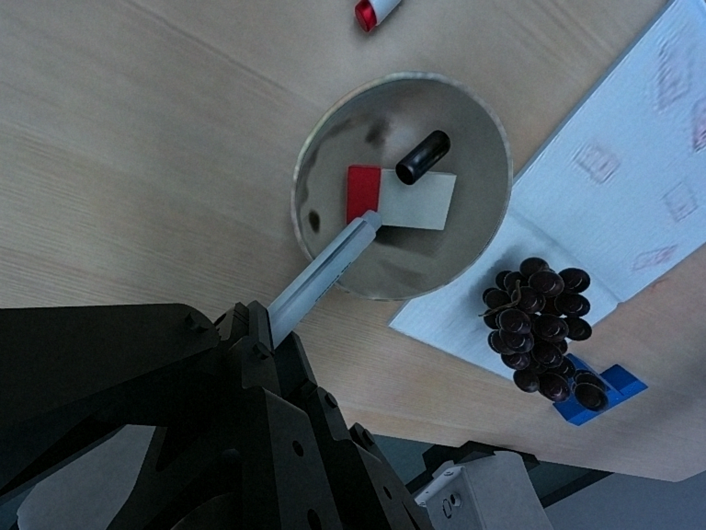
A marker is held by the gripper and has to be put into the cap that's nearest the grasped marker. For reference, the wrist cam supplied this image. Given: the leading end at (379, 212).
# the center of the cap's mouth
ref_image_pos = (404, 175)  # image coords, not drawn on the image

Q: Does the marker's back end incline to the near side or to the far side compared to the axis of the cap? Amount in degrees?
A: Near side, 11.5°
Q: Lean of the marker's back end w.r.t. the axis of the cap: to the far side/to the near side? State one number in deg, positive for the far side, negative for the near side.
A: -11.5
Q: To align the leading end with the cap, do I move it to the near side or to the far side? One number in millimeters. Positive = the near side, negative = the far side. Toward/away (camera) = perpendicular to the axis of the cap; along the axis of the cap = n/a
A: 1.0
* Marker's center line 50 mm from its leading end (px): (319, 276)
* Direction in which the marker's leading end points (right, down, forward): [0.63, -0.71, 0.32]
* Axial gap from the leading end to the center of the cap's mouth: 25.0 mm
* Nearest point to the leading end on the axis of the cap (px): (372, 203)
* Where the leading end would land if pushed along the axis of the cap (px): (410, 184)
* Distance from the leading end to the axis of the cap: 6.3 mm
